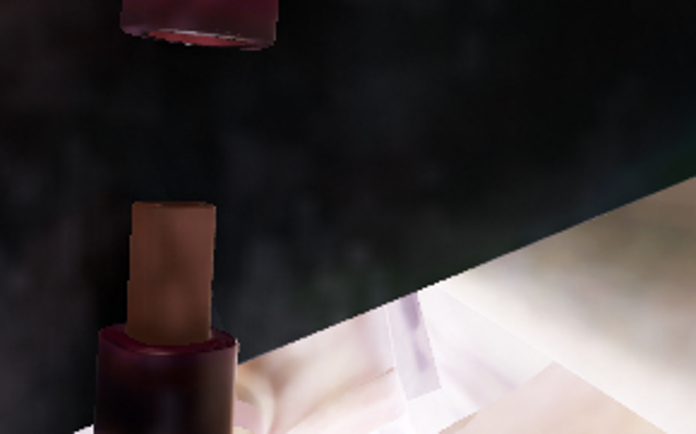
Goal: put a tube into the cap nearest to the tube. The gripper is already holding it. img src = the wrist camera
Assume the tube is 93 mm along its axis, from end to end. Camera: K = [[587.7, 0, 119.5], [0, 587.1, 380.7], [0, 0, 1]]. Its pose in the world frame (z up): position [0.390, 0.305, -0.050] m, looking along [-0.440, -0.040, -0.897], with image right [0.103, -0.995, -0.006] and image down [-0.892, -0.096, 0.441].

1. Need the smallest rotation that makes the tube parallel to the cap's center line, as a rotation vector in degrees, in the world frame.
[0, -5, -5]
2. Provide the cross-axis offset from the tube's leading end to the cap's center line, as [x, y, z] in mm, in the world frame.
[0.0, 0.2, 0.2]
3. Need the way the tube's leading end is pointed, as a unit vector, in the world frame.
[0.99, 0.09, -0.09]
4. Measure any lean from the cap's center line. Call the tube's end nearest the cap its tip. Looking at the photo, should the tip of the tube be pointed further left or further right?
It should be pointed further right.
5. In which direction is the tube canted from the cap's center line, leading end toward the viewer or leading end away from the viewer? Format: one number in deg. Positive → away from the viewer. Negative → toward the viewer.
5
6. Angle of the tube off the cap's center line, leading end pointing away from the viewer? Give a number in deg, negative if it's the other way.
5
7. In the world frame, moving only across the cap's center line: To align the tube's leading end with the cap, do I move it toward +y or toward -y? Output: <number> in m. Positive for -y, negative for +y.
-0.0002
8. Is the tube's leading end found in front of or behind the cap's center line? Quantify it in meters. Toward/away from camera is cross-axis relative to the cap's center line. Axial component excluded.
Can't tell exactly from this view: somewhere between 0.0110 m in front and 0.0030 m behind. A closer look or another angle would help.
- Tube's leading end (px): [174, 202]
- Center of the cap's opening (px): [195, 39]
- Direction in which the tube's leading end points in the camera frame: [0.02, -0.93, -0.36]
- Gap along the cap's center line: 0.0199 m
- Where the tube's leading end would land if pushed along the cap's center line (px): [196, 39]
